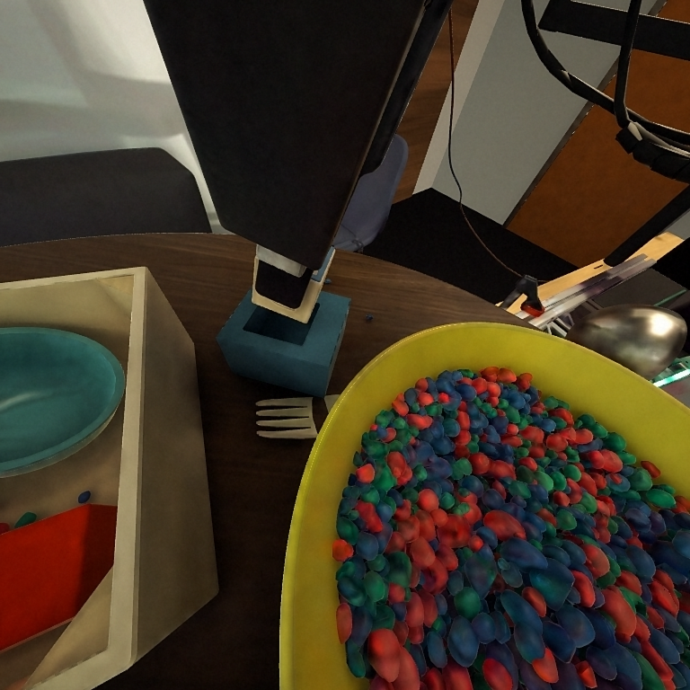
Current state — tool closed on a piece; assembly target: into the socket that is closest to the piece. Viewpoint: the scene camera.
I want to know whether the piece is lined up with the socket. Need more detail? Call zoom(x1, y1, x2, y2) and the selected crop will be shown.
zoom(190, 220, 370, 400)
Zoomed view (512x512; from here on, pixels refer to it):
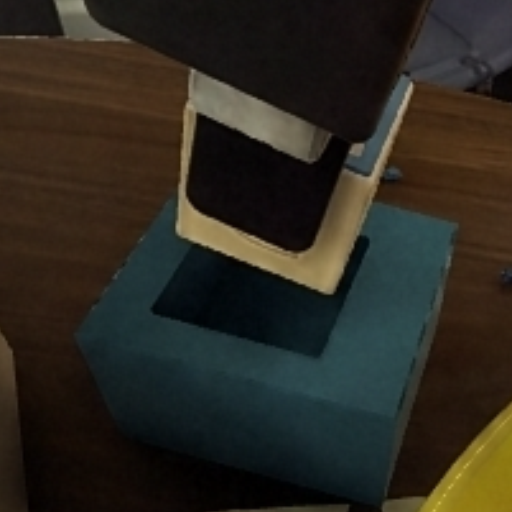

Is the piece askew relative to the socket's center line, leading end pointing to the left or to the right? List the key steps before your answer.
Leading end at (282, 215)
10 mm back along its center line: (291, 178)
If it were straight, that would be at (279, 175)
The difference has a component of 11.1 px to the right
At about 5.51 px/mm, that's 11.1 / 5.51 = 2.0 mm
Its back end leans asin(2.0 / 10) = 12° that way, so its leading end points to the left
Final answer: left

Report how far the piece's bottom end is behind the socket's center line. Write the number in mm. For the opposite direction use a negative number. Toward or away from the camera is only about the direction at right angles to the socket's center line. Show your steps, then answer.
Leading end at (282, 215), socket at (267, 272)
Gap along the axis ≈ 9.5 mm
Pushed straight in, it lands at (284, 249)
Its miss has a component of 23.0 px away from the viewer
Scale that way ≈ 3.63 px/mm
Offset = 23.0 / 3.63 = 6.3 mm
Final answer: 6.3

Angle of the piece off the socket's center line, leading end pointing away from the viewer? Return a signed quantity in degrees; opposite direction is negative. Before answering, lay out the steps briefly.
If it were straight, the piece would be seen about 47° from end-on
It's seen about 44° from end-on
Its back end leans 47 - 44 = 3° toward the viewer, so its leading end points away from the viewer
Final answer: 3

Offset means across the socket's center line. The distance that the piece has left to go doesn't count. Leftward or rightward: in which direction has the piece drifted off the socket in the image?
Rightward

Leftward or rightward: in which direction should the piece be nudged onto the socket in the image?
Leftward

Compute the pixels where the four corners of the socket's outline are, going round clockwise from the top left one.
(221, 198), (371, 238), (321, 359), (148, 312)

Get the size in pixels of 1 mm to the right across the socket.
5.1

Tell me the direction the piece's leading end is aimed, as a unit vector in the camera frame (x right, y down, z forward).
[-0.34, 0.53, 0.78]
